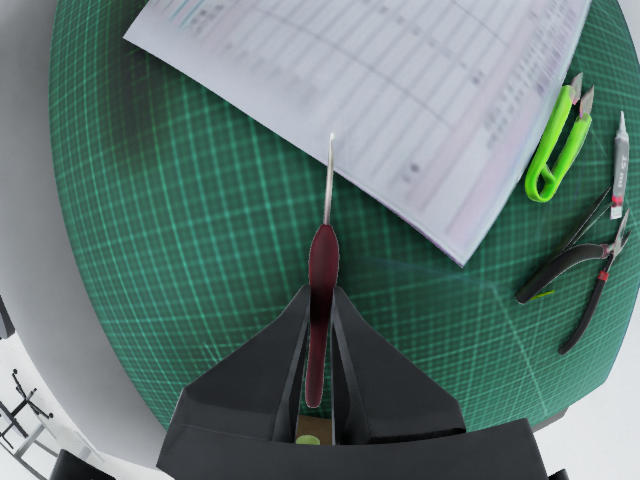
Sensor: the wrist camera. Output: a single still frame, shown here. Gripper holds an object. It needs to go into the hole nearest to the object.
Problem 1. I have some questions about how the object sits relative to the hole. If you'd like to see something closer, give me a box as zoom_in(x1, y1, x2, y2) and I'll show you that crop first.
zoom_in(260, 360, 360, 460)
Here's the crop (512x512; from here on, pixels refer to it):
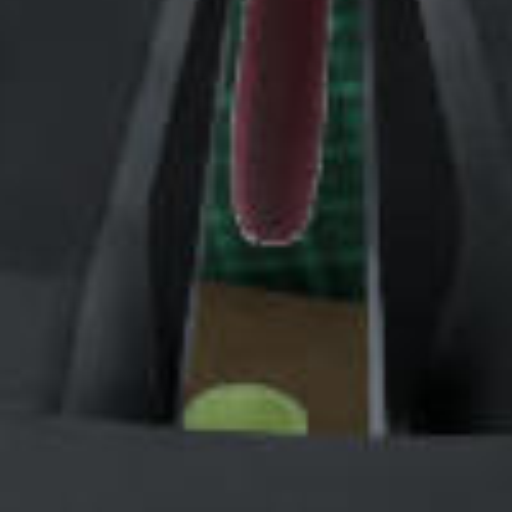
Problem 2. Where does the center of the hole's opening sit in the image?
[245, 424]
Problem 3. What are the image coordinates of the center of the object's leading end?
[271, 234]
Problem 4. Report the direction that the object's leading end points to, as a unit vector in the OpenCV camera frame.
[-0.06, 0.96, 0.26]
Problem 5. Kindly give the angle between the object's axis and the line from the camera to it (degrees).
40°
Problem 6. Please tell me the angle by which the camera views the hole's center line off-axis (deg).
32°
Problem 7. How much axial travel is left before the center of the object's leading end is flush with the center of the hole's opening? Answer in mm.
29.3 mm
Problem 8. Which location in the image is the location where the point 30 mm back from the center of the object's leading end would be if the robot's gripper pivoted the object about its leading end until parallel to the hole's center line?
[281, 36]
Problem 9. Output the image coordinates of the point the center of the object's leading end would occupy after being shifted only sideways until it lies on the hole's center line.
[250, 281]
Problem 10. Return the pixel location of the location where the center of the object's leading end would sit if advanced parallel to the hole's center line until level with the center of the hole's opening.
[263, 380]
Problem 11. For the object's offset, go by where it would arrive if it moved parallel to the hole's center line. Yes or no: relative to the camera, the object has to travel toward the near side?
Yes
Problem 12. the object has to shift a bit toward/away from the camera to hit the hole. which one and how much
toward, 6.8 mm
